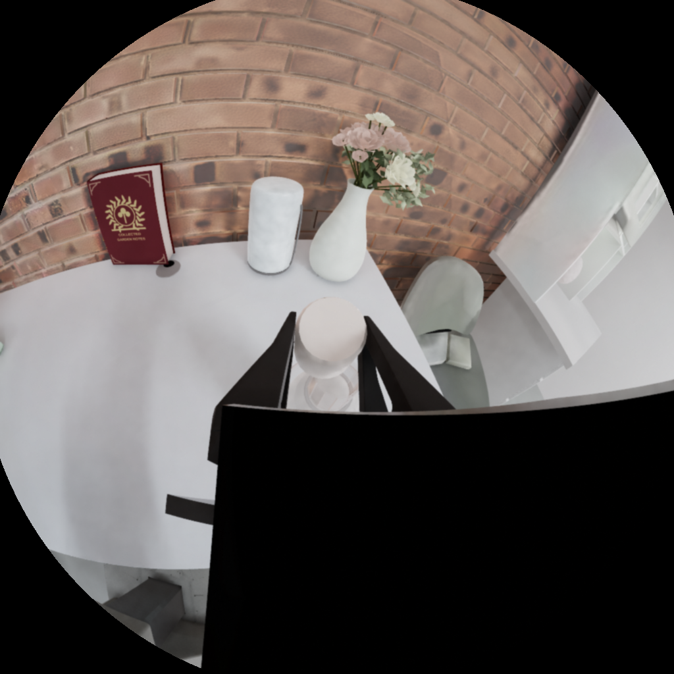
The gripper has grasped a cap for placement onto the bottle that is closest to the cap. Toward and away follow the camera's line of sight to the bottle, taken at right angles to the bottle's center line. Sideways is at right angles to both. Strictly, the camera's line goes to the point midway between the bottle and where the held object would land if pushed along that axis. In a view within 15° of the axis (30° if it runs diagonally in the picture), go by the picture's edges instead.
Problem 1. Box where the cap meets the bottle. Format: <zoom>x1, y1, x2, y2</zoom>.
<zoom>230, 300, 390, 460</zoom>
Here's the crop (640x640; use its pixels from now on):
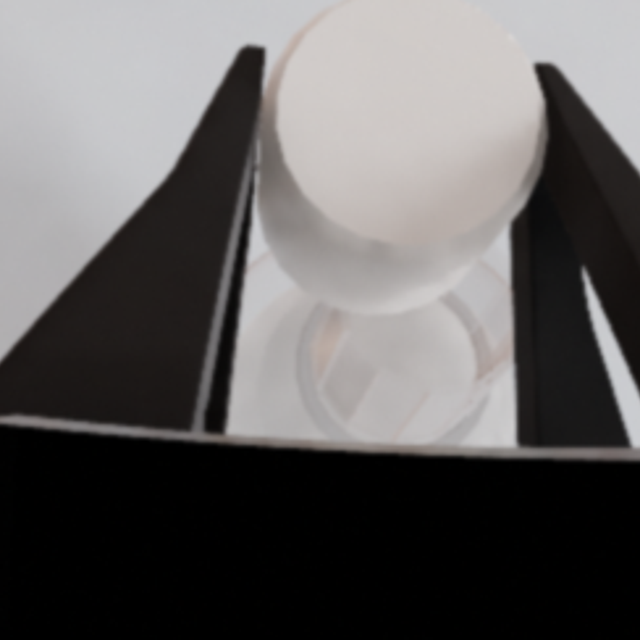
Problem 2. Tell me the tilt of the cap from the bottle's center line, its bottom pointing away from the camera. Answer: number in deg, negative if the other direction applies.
14
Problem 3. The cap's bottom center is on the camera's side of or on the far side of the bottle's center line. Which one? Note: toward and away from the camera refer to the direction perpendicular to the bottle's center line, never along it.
far side
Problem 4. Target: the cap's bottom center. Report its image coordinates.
[379, 189]
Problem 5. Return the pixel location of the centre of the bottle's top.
[435, 300]
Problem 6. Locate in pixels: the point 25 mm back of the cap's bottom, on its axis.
[404, 125]
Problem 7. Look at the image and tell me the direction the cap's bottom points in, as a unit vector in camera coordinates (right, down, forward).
[-0.17, 0.35, 0.92]
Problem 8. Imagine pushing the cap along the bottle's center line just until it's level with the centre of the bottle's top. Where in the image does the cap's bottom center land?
[357, 241]
